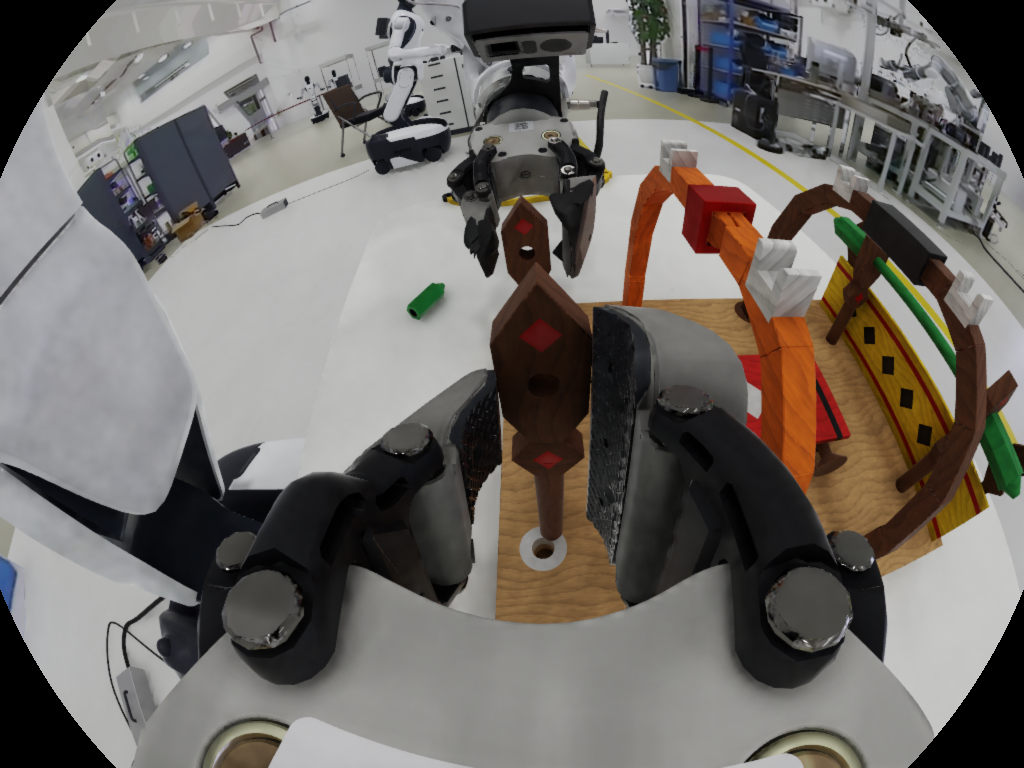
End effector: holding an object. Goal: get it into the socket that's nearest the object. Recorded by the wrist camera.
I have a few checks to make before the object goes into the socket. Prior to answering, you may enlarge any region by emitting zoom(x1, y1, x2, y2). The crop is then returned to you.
zoom(510, 490, 610, 590)
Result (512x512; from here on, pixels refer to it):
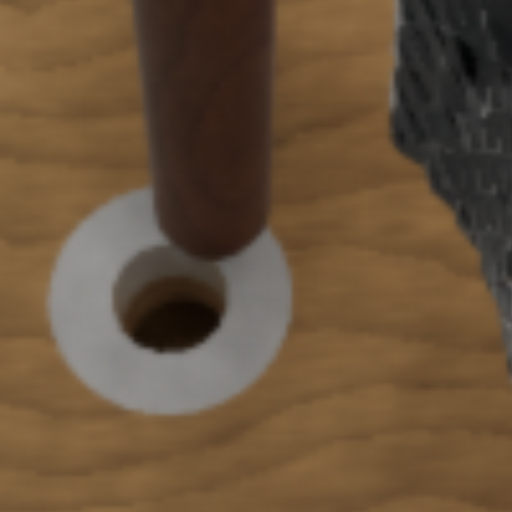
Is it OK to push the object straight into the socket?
Not yet. Tilt the object's tail end 6 degrees down in the image, pivoting on its lower end. Shift the object 4.7 mm left and 5.8 mm down in the image. Then push it straight in.
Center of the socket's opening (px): (169, 298)
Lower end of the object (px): (213, 220)
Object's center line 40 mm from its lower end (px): (205, 28)
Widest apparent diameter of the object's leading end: 99 px
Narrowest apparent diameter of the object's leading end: 89 px
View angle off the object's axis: 22 degrees
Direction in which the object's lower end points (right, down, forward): [0.10, 0.71, 0.70]
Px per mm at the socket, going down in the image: 9.6
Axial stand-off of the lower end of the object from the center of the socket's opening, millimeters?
Can't tell exactly from nearly end-on: about 0 to 18 mm. A look from the side would help.
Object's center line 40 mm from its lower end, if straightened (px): (195, 79)
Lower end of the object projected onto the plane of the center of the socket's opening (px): (215, 240)
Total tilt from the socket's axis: 6 degrees
